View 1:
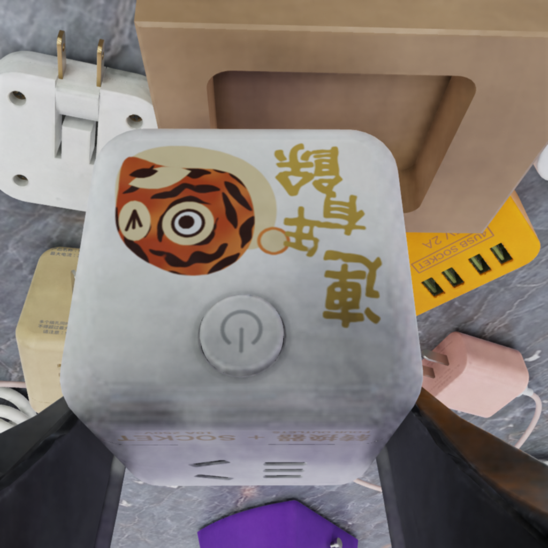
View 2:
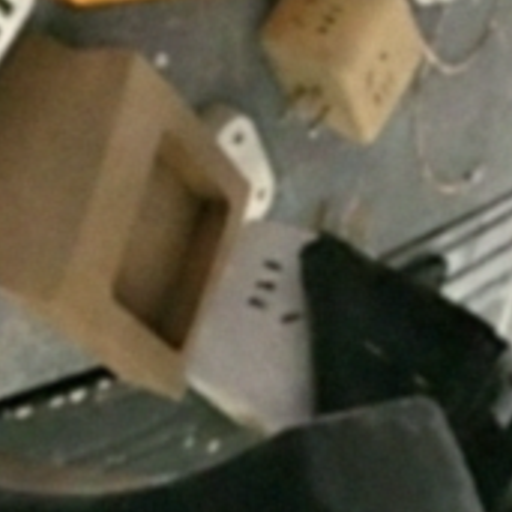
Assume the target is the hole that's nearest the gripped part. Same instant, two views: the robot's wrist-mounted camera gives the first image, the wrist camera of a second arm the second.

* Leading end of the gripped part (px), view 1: [249, 204]
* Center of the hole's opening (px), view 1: [329, 154]
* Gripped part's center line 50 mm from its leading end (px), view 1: [246, 421]
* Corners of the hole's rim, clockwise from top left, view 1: [204, 69], [484, 76], [416, 213], [218, 210]
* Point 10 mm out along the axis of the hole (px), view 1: [330, 186]
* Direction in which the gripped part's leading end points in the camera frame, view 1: [-0.01, -0.88, 0.47]
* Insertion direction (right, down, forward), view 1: [0.00, -0.92, 0.40]
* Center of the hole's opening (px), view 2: [176, 245]
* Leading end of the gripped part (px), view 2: [237, 319]
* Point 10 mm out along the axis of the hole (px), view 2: [197, 250]
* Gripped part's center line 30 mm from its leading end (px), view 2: [302, 344]
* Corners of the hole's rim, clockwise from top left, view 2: [163, 123], [233, 202], [180, 357], [106, 295]
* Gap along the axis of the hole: 24.2 mm
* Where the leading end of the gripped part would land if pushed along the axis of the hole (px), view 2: [186, 305]
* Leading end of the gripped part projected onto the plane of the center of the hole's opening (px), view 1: [251, 118]
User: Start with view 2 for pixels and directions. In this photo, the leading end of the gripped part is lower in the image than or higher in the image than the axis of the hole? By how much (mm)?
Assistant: Lower, 19.8 mm
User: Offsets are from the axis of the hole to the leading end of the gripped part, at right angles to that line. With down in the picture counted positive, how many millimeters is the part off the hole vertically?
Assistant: 19.8 mm
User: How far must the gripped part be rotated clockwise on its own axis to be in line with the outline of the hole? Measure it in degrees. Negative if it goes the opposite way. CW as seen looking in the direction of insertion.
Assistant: 1
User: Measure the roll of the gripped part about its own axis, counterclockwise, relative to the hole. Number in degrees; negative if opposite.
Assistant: 1
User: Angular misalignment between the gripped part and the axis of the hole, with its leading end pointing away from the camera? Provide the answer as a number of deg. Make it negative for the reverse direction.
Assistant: 2
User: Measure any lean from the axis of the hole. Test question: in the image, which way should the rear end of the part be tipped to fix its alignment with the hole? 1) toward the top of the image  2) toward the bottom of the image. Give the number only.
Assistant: 1
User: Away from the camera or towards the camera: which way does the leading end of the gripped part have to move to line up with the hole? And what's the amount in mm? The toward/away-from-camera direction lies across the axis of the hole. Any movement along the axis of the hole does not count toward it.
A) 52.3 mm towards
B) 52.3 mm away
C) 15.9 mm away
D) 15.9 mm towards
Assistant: D
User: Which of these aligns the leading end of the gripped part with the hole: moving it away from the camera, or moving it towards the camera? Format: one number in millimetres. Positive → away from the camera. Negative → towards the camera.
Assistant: -15.9
